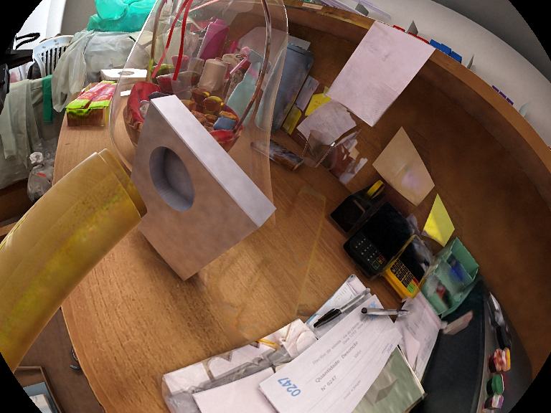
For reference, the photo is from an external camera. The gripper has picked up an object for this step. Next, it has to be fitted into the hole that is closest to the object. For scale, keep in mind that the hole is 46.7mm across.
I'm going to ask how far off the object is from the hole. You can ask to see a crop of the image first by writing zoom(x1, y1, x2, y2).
zoom(20, 20, 300, 300)
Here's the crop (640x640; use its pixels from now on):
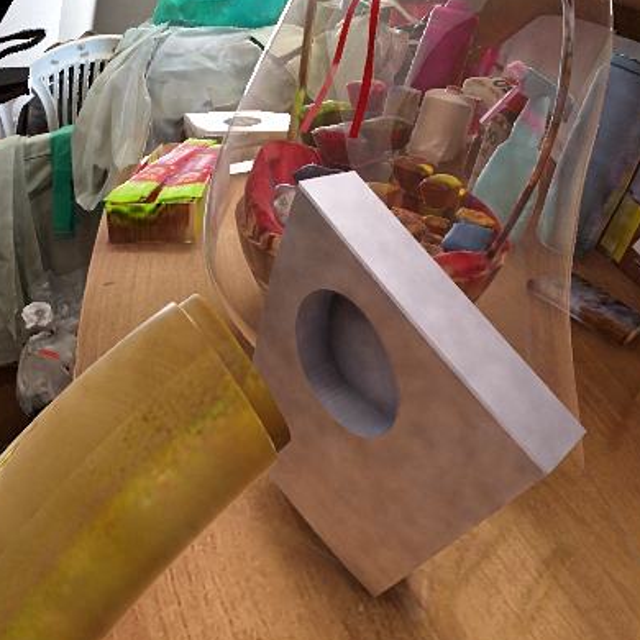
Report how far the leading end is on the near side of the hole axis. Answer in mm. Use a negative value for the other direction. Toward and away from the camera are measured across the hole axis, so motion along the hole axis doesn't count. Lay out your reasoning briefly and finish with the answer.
Leading end at (238, 370), hole at (341, 367)
Gap along the axis ≈ 35.1 mm
Pushed straight in, it lands at (350, 315)
Its miss has a component of 29.3 px to the near side
Scale that way ≈ 1.95 px/mm
Offset = 29.3 / 1.95 = 15.0 mm
Answer: +15.0
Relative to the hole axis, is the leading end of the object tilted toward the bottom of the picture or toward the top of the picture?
Up
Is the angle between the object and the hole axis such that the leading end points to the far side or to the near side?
Near side
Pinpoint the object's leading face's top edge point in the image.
(192, 296)
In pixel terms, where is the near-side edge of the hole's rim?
(385, 348)
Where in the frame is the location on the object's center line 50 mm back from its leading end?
(77, 518)
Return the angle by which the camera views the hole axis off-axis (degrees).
59 deg
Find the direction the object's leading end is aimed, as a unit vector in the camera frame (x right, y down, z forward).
[0.54, -0.62, 0.57]
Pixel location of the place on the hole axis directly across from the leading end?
(242, 425)
